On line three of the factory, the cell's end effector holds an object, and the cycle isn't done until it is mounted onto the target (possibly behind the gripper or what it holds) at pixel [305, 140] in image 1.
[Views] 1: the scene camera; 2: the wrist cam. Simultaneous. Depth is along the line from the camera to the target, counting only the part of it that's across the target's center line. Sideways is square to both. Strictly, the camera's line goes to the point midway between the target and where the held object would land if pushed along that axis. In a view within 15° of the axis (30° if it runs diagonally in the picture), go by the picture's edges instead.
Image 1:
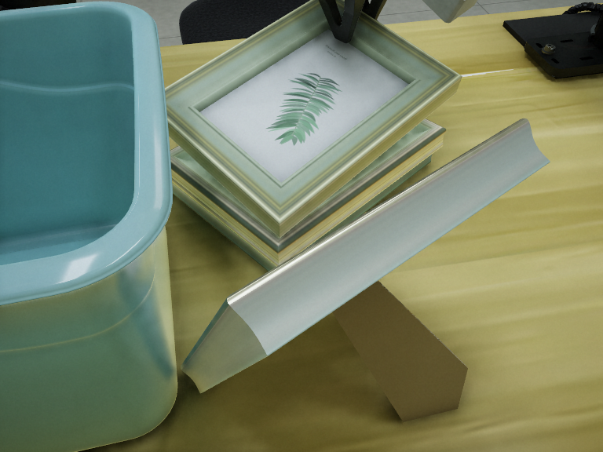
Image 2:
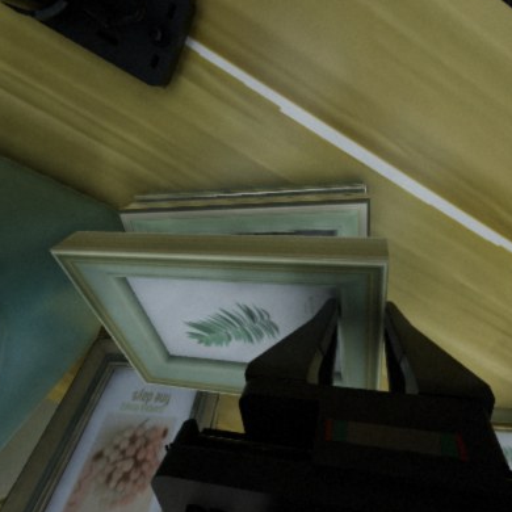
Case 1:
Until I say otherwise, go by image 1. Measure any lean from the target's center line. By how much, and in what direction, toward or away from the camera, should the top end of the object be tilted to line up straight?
12.8° away from the camera

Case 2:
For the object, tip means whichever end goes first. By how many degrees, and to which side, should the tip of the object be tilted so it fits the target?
2.8° to the right

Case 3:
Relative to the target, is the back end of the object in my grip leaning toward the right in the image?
Yes

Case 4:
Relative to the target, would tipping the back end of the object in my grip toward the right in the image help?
No

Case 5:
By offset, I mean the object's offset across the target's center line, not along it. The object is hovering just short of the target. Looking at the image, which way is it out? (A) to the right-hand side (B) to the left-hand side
A

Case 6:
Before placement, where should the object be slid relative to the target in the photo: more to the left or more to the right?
It should be slid more to the left.

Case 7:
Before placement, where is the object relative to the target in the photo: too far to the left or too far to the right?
It's too far to the right.
